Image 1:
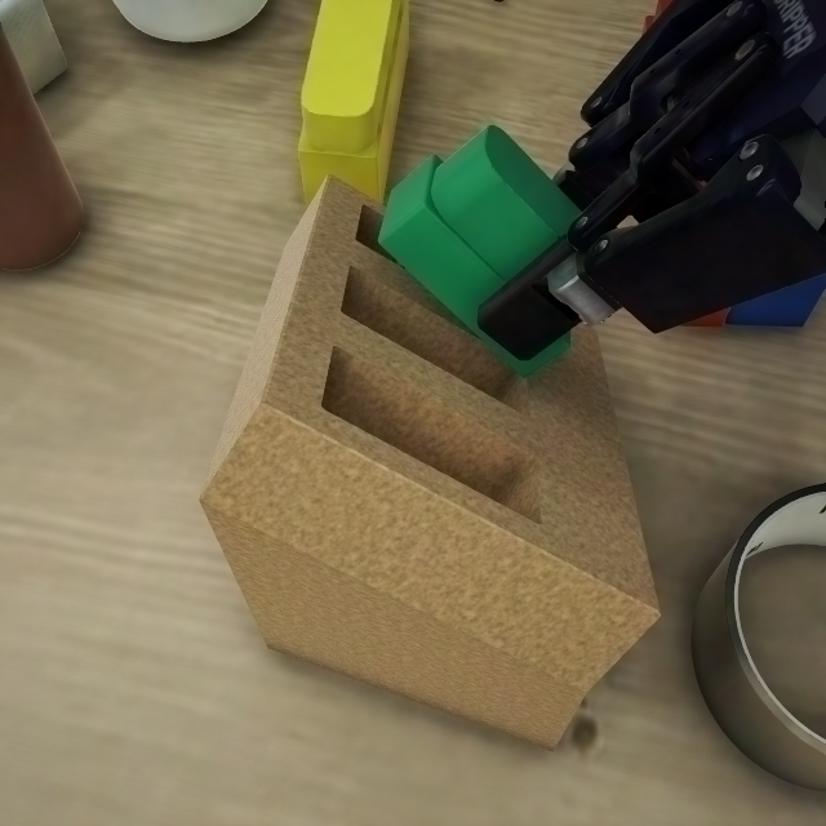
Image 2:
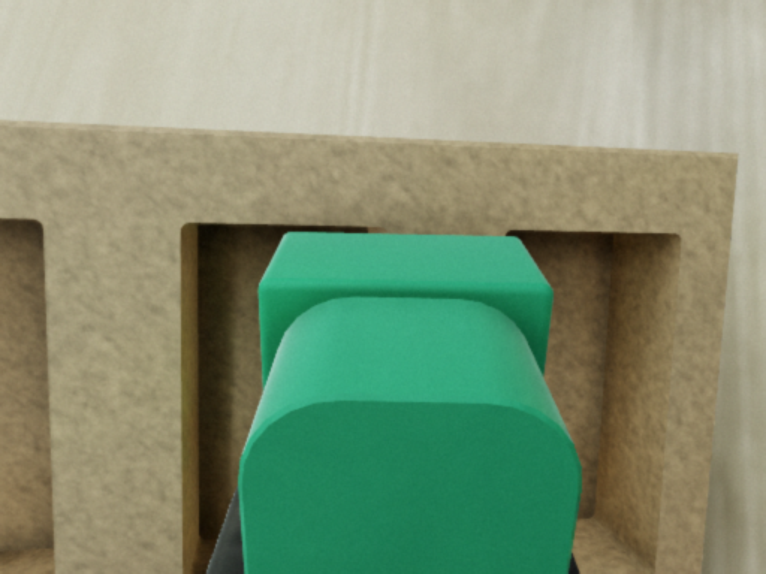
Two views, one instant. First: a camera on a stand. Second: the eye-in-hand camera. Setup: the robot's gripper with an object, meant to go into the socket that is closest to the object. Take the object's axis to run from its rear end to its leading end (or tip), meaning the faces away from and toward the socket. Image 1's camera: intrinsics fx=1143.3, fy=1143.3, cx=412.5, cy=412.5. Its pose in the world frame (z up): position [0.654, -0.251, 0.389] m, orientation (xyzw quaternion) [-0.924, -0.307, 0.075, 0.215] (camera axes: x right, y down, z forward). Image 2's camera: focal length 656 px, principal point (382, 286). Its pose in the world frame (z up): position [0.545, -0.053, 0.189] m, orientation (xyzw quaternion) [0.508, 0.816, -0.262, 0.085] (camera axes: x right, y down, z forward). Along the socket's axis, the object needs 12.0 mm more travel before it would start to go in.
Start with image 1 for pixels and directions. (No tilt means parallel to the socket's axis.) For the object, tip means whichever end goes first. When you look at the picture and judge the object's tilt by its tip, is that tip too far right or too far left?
The tip is too far left.

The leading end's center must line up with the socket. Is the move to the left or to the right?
right

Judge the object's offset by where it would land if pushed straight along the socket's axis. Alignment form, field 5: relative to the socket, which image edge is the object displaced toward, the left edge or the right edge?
Left edge

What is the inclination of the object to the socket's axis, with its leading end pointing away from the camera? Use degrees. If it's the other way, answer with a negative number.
5

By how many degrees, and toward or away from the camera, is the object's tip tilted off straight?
5 degrees, away from the camera.

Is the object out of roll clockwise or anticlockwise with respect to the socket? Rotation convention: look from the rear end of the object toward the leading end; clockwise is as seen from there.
anticlockwise

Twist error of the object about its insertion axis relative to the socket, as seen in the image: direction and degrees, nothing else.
counterclockwise 2°

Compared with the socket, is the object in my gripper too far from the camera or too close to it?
It's too far from the camera.

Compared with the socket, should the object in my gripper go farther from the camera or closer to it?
It should go closer to the camera.
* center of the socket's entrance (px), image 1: (438, 340)
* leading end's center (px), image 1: (457, 284)
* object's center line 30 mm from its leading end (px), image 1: (533, 227)
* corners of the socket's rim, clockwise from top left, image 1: (349, 264), (525, 365), (530, 418), (340, 312)
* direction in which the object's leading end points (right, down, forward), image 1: [-0.71, 0.49, 0.51]
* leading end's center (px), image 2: (395, 436)
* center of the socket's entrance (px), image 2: (284, 421)
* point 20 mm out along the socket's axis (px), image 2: (287, 469)
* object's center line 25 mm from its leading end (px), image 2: (397, 565)
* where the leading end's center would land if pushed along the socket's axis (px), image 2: (382, 412)
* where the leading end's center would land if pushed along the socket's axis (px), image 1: (436, 314)

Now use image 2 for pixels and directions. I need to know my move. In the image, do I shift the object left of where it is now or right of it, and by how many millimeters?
Left of it, 15.6 mm
